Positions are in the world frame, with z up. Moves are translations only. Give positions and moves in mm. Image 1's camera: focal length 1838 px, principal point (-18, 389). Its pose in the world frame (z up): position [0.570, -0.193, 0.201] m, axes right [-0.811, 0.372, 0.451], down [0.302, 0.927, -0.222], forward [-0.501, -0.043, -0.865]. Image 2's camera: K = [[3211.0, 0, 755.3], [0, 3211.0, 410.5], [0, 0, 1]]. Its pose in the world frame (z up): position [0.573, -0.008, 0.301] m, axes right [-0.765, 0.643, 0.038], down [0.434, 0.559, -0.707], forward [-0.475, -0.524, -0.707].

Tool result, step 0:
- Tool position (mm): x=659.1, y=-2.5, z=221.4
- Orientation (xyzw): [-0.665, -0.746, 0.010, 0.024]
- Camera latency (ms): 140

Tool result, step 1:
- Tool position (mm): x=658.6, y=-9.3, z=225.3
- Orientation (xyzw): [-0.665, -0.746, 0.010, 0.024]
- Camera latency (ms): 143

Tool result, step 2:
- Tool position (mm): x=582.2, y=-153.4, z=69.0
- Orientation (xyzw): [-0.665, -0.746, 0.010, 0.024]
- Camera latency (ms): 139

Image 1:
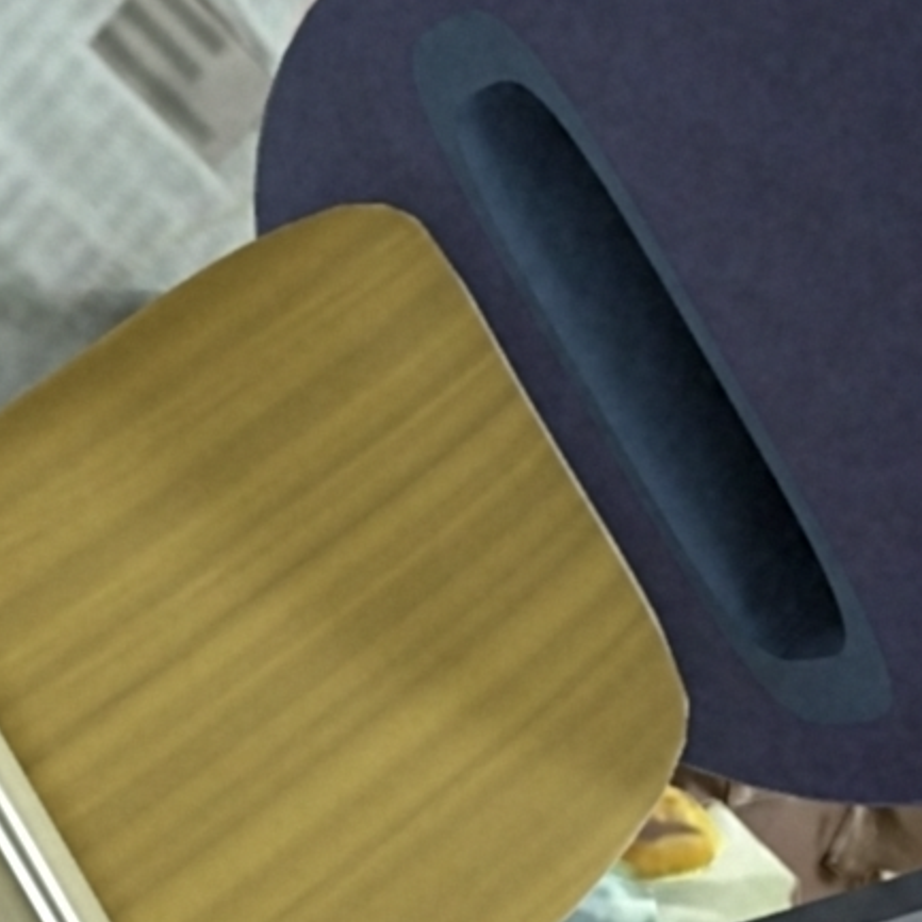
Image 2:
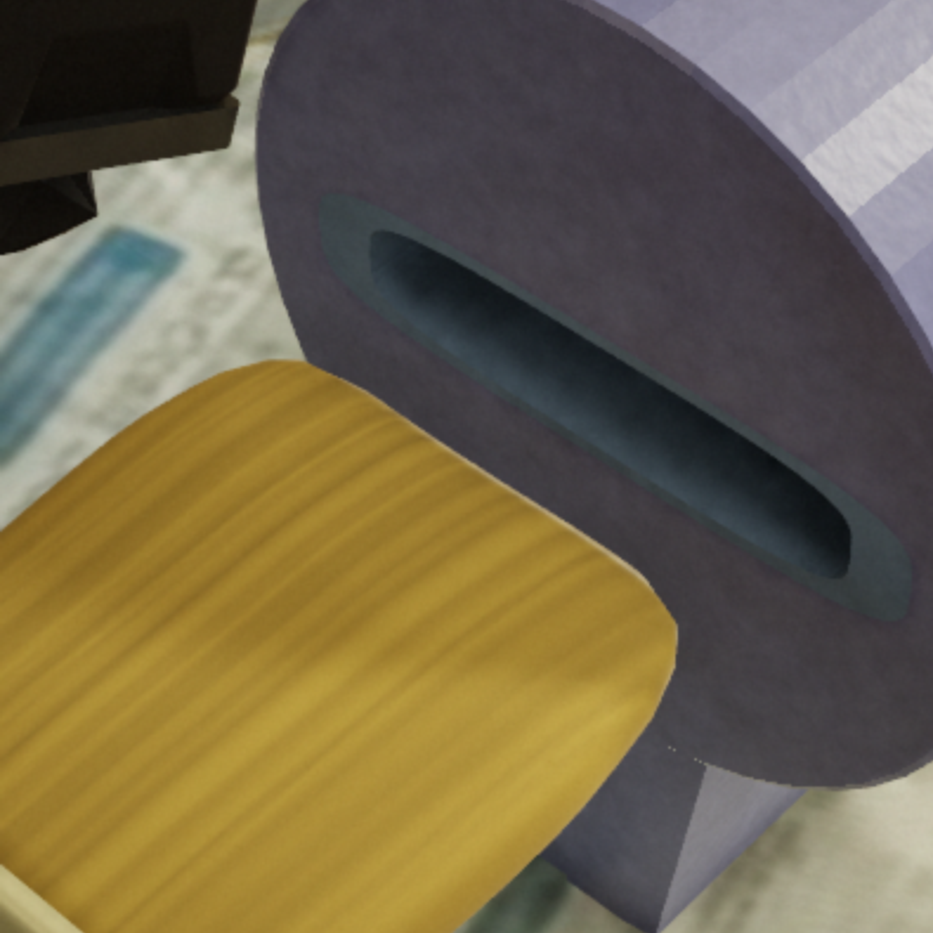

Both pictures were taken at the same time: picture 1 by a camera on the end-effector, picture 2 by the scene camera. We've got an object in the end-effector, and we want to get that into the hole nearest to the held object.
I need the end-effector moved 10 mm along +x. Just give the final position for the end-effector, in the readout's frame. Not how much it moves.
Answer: x=592.2, y=-153.4, z=69.0
